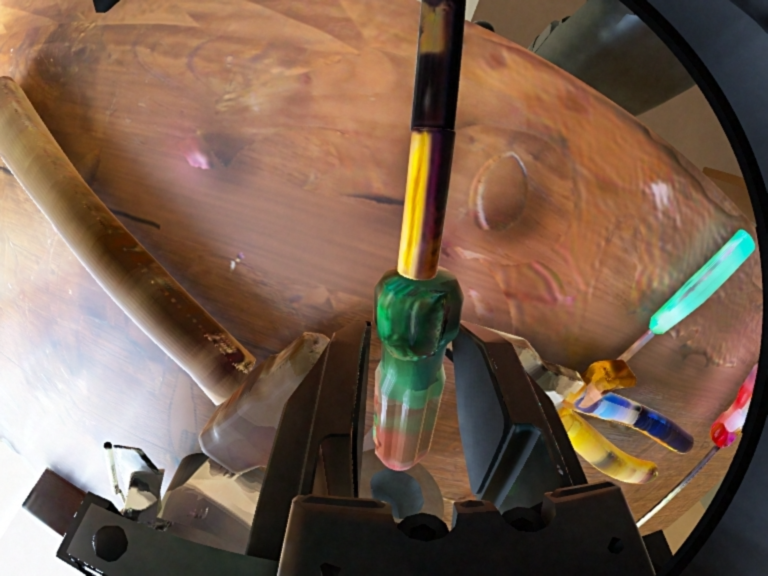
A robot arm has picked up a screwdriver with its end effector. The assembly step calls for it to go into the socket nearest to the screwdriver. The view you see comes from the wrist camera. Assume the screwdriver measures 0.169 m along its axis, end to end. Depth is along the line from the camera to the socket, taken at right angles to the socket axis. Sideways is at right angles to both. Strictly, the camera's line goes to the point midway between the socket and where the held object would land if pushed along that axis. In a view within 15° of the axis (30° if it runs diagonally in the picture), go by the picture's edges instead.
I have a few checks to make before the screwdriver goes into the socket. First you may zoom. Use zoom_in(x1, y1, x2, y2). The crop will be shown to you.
zoom_in(270, 206, 640, 576)
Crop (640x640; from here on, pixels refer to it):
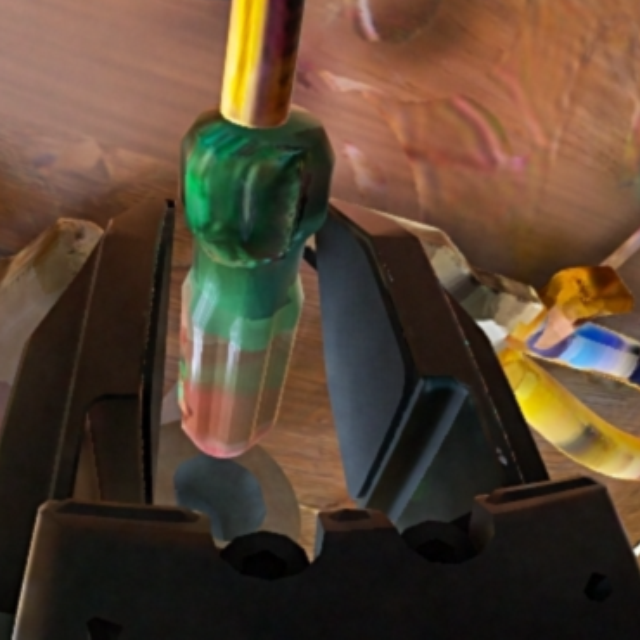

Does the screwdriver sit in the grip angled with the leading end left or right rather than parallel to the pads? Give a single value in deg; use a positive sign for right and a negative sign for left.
-1.4

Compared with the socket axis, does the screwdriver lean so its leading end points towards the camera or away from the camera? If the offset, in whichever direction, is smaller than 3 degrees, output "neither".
away

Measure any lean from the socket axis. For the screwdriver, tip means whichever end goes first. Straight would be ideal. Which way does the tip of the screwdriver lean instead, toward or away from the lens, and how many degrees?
Away from the lens, 17.6°

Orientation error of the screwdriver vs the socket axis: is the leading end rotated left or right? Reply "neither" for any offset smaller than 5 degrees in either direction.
right

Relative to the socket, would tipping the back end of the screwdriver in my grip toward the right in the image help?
Yes

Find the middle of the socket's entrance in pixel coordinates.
(220,495)

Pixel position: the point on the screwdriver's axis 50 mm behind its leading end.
(246,277)

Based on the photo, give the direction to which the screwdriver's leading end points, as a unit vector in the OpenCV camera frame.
[-0.05, 0.88, 0.48]

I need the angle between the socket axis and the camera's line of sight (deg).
42.2 degrees

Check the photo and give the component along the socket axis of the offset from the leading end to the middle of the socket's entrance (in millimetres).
20.6 mm

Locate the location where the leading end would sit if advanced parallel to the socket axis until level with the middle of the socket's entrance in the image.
(184,473)
